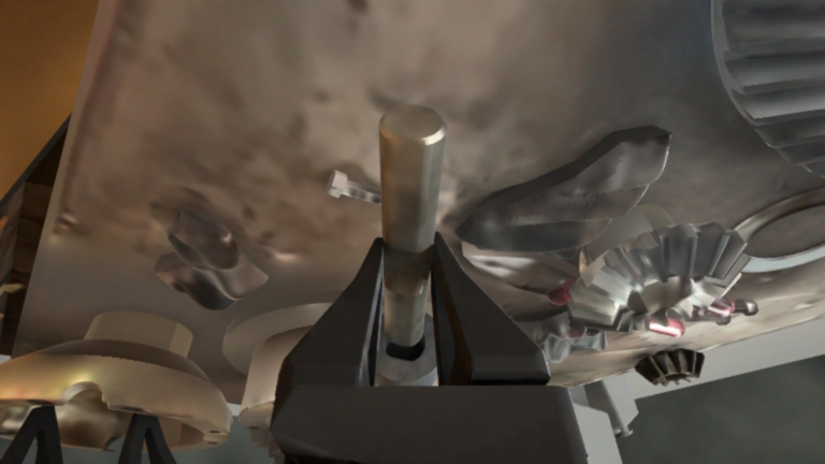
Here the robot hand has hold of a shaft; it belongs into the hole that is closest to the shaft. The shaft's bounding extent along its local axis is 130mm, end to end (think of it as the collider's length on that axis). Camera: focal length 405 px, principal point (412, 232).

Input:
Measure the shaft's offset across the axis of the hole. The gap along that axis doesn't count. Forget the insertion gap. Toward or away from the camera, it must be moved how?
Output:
Toward the camera
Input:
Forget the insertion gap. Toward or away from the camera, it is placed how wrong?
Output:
Too far away from the camera
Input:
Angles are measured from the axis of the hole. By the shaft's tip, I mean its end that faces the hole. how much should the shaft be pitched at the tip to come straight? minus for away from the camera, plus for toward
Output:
-3°
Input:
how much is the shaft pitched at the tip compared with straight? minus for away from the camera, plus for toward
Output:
+3°
